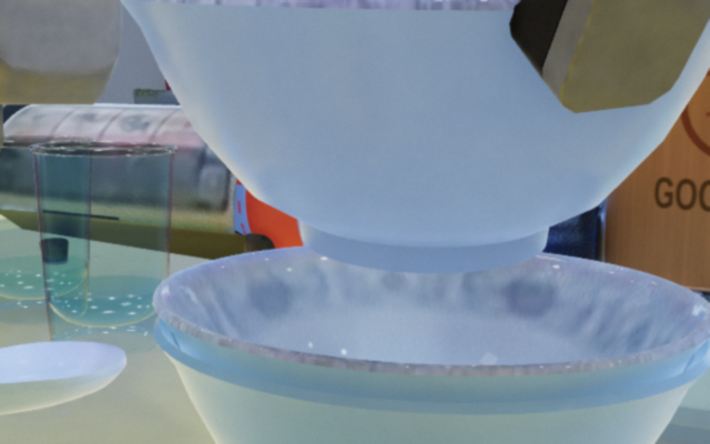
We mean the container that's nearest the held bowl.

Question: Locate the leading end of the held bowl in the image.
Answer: [423, 234]
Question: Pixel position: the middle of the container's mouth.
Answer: [427, 287]
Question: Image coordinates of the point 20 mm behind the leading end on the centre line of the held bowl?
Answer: [426, 136]
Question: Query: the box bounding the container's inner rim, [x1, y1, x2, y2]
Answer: [165, 244, 702, 363]
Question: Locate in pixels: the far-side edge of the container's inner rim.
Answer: [428, 244]
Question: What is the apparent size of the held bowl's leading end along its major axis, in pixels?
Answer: 246
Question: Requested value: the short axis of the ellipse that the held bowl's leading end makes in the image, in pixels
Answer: 69
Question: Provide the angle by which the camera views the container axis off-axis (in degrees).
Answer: 78
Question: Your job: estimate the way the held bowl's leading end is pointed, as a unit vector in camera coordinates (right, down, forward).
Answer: [-0.01, 0.96, 0.27]
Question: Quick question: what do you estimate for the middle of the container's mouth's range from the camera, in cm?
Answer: 19.2 cm
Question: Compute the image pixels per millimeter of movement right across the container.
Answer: 4.8
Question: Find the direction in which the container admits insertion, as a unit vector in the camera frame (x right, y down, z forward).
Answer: [-0.02, 0.99, 0.14]
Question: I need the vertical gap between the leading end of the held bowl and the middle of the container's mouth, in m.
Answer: 0.012
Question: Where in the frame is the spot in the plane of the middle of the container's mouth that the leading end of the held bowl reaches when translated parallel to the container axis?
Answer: [421, 292]
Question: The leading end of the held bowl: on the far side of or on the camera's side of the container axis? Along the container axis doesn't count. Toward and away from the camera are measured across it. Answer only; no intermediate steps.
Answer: Camera's side
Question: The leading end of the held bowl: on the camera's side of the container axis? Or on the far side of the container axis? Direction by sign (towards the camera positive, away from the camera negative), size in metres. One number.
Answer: 0.006
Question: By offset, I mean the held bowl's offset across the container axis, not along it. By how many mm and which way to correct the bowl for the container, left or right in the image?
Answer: 1 mm right
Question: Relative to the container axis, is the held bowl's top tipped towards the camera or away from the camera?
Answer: Towards
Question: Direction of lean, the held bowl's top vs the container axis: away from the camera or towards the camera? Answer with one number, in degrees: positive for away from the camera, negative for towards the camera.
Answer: -8
